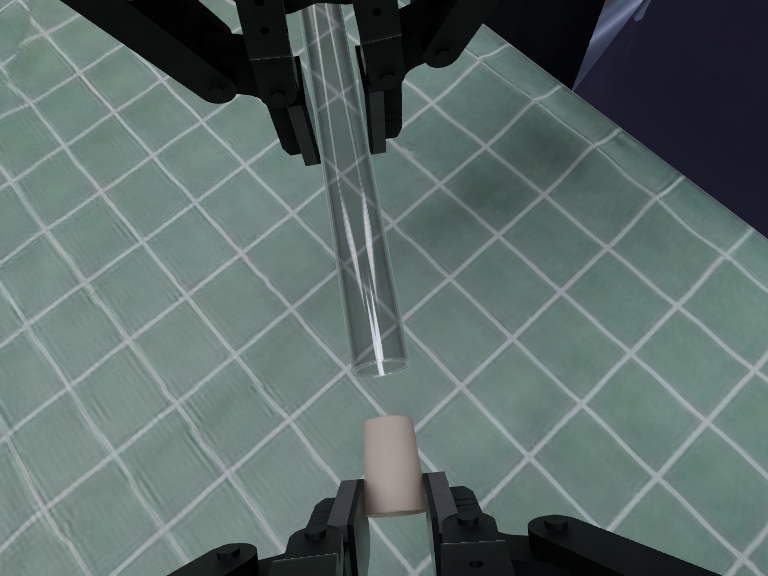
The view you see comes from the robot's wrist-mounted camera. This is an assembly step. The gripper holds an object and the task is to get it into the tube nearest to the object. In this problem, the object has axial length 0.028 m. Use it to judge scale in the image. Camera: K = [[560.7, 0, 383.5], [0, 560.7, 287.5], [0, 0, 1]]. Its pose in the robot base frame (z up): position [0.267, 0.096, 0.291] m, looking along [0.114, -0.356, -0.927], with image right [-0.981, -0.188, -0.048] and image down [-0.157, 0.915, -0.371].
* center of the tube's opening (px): x=381, y=370
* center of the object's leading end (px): x=388, y=420
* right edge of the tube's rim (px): x=407, y=366
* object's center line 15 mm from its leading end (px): x=392, y=469
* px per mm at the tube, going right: 3.1
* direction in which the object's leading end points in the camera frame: [-0.08, -0.90, 0.44]
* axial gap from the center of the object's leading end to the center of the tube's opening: 0.0163 m
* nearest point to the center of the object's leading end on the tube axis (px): x=390, y=420
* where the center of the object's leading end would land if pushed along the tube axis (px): x=379, y=370
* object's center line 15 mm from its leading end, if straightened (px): x=396, y=469
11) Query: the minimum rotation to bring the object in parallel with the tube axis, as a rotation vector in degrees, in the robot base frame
[-3, -1, 5]
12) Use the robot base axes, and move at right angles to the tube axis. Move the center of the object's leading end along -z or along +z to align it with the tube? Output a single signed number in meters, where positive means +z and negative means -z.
0.0000
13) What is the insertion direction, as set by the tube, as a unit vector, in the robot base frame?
[0.35, -0.94, -0.01]
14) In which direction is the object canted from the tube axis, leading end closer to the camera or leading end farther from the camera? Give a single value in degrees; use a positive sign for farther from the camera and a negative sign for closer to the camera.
3
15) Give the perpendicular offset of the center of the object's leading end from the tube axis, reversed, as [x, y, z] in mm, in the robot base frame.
[-0.6, -0.2, 0.0]
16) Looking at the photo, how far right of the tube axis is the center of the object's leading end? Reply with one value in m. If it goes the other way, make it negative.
-0.0006
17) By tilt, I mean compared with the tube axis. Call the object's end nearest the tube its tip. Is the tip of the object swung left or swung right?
It's swung right.
